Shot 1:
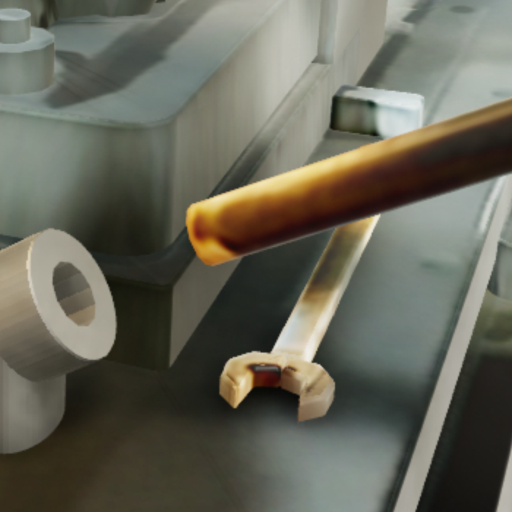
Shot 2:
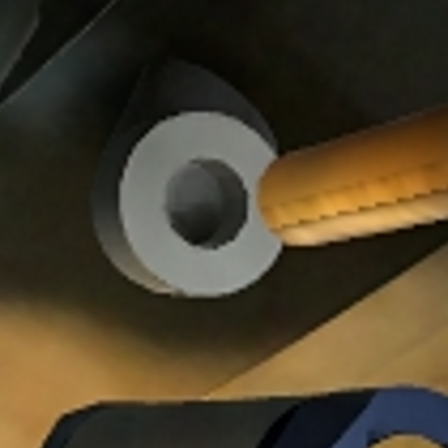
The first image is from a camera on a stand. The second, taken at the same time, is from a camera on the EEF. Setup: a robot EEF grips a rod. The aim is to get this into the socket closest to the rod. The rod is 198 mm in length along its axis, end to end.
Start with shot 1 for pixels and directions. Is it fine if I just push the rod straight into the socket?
Not yet. Tilt the rod's back end 5 deg up in the image, pivoting on its leading end. Then push it straight in.
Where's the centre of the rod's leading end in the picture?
[202, 235]
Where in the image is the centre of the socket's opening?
[74, 293]
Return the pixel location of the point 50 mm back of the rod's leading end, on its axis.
[441, 158]
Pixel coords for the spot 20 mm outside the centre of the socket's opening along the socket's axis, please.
[150, 259]
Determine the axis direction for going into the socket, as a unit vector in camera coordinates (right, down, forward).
[-0.75, 0.39, 0.53]
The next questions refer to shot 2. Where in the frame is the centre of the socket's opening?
[207, 203]
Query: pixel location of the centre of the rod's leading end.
[298, 199]
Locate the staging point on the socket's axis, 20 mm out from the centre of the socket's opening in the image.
[258, 199]
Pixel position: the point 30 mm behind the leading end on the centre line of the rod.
[419, 168]
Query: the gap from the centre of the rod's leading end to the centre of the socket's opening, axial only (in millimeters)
33.2 mm
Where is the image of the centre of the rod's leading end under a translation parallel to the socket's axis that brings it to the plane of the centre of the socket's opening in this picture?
[207, 206]
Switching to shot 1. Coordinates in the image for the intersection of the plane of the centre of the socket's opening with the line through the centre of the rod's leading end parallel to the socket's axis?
[72, 292]
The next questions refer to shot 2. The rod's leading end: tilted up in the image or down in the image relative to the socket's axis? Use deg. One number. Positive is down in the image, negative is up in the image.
4
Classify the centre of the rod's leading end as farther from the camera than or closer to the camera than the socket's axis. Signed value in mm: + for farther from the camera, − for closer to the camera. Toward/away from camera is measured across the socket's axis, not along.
-0.1
